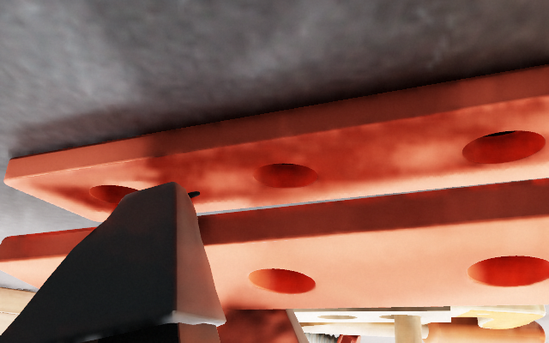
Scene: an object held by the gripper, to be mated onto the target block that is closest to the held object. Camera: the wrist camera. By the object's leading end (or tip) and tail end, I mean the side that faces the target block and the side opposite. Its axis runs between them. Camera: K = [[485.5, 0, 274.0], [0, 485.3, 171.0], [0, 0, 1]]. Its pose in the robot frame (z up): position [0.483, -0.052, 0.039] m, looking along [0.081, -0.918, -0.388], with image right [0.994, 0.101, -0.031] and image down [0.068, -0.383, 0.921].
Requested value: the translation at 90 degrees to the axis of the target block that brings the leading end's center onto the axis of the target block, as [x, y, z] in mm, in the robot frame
[-0.4, 1.7, 0.0]
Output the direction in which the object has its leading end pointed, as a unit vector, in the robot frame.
[0.10, -0.17, -0.98]
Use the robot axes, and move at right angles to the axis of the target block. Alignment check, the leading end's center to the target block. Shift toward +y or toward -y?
+y
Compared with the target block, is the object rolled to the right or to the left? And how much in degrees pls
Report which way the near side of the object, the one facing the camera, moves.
Left, 1 degree
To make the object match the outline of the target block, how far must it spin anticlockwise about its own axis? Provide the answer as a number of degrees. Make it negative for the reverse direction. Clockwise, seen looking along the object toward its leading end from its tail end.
-1
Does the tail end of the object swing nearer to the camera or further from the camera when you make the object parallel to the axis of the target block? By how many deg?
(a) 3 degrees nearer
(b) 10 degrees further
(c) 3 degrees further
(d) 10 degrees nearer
b
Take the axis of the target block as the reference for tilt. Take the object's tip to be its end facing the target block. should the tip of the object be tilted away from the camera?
no
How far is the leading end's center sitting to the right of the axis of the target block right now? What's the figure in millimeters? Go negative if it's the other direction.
0
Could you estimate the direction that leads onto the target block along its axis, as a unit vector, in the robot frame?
[0.00, 0.00, -1.00]
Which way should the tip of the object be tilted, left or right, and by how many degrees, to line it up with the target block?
Left, 4 degrees
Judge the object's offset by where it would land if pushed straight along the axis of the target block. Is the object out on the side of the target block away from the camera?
Yes
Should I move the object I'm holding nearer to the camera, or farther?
I should move it nearer.
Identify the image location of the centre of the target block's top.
(283, 176)
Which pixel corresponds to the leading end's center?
(282, 248)
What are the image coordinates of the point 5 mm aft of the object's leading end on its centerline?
(279, 275)
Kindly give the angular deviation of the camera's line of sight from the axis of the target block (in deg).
68 degrees
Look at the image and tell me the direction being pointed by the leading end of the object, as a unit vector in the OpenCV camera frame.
[0.11, -0.83, 0.54]
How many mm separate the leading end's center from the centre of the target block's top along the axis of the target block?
13 mm
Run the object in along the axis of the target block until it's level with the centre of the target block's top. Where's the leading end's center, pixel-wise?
(284, 180)
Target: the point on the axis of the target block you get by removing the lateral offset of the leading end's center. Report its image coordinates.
(281, 245)
